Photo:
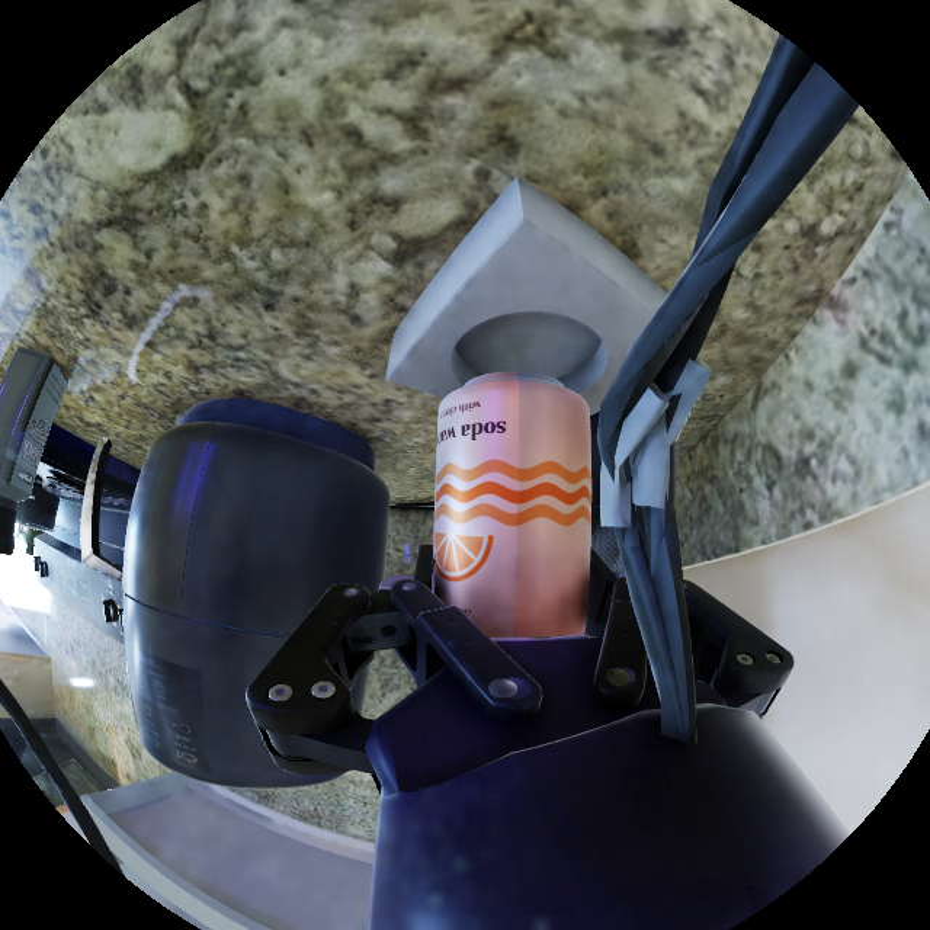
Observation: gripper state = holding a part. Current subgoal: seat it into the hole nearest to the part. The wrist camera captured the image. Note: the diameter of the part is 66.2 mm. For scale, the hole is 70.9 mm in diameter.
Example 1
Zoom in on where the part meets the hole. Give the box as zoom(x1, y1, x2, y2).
zoom(260, 150, 800, 690)
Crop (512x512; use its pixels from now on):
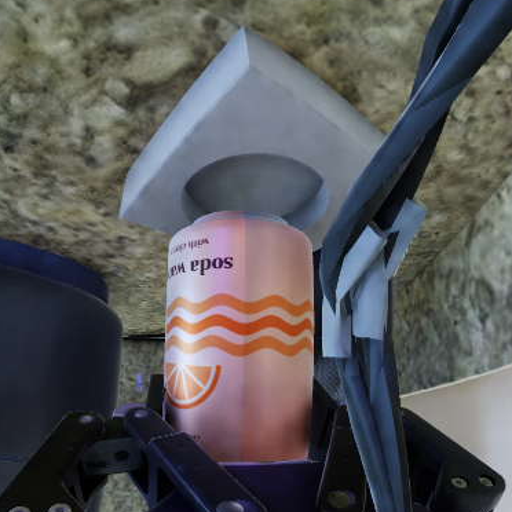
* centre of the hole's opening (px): [255, 205]
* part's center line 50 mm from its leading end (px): [239, 334]
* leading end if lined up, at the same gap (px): [256, 222]
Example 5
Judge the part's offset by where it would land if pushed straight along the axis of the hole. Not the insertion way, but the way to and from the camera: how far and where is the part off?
4.0 mm too far from the camera
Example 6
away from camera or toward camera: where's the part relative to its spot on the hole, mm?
away from camera, 4.0 mm
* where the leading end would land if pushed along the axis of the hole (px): [240, 210]
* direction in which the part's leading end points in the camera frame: [0.03, -0.99, 0.13]
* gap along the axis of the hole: 10.2 mm
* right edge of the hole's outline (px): [328, 204]
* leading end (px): [240, 227]
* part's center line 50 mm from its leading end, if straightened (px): [241, 330]
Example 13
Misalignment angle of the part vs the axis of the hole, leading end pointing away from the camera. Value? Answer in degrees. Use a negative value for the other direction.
-13
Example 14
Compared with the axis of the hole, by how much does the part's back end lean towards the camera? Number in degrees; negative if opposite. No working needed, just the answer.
-13
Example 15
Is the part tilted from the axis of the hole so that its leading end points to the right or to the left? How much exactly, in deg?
right, 1°
